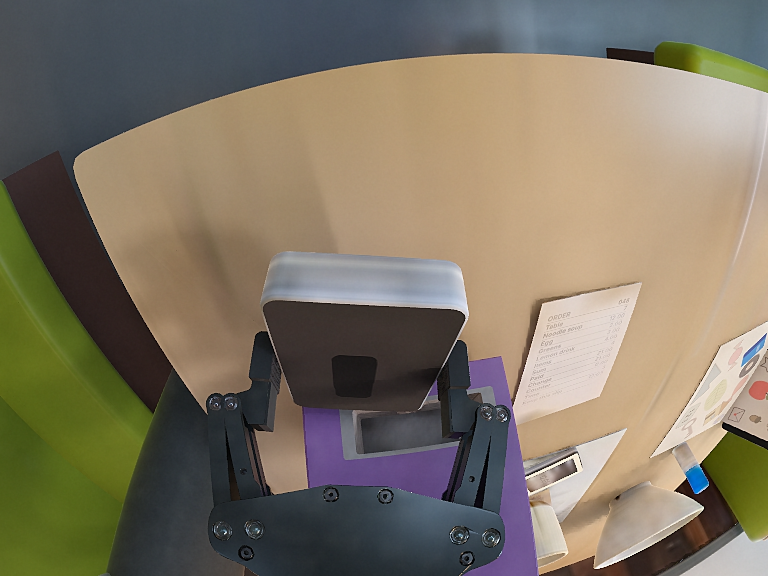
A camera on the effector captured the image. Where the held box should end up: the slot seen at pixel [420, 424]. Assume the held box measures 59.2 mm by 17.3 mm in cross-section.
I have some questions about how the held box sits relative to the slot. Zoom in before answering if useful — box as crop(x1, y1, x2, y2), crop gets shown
crop(120, 106, 590, 576)
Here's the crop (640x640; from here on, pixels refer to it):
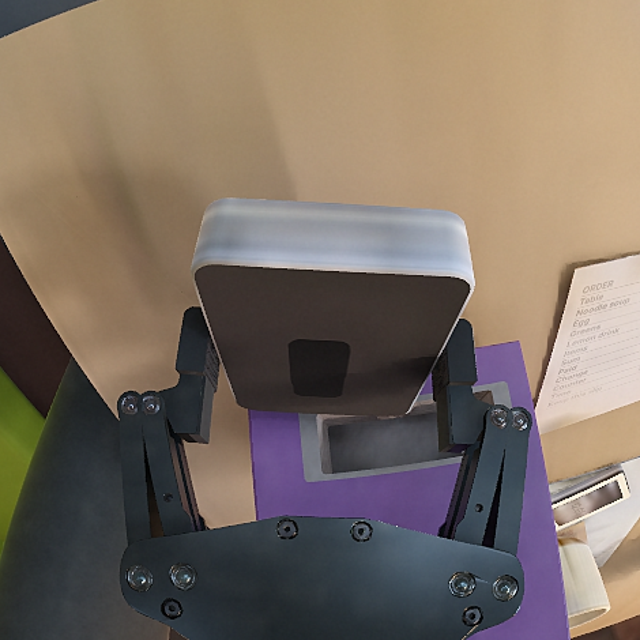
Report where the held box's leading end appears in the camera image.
(323, 392)
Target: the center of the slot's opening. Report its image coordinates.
(409, 433)
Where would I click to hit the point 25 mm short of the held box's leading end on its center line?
(325, 363)
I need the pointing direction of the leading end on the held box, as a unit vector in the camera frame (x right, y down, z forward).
[-0.09, 0.61, 0.79]
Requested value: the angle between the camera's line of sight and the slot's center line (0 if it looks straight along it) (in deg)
7
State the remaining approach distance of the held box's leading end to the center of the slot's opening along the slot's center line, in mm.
Hard to tell from nearly end-on: probably 0 to 15 mm. A side view would help.
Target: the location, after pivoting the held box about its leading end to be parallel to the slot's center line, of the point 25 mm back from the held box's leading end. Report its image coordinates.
(313, 376)
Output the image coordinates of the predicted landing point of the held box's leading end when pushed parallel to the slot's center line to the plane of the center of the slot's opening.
(325, 395)
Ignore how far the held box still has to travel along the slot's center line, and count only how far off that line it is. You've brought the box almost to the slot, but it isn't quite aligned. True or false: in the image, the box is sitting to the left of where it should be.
True
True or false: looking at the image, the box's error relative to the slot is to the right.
False
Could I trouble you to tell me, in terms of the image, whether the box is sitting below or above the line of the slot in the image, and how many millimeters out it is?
Above, 14.4 mm
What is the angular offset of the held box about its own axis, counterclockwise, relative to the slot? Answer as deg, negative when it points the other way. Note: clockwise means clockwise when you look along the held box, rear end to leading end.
-7
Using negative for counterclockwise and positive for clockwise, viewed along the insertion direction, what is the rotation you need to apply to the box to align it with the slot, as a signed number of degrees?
-7°
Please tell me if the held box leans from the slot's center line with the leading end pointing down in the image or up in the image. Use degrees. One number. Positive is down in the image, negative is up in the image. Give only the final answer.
10
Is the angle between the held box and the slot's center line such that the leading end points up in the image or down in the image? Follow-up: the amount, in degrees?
10 degrees down
